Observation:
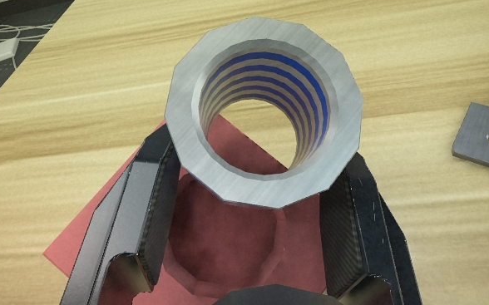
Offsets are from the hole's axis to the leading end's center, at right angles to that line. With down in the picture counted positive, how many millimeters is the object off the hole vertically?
-31 mm
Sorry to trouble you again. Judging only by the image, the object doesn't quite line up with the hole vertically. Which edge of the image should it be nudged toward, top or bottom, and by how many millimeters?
Bottom, 31 mm
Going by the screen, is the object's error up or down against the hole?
The error is up on the screen.
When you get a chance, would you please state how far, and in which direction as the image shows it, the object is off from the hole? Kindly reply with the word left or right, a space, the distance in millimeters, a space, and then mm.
right 11 mm
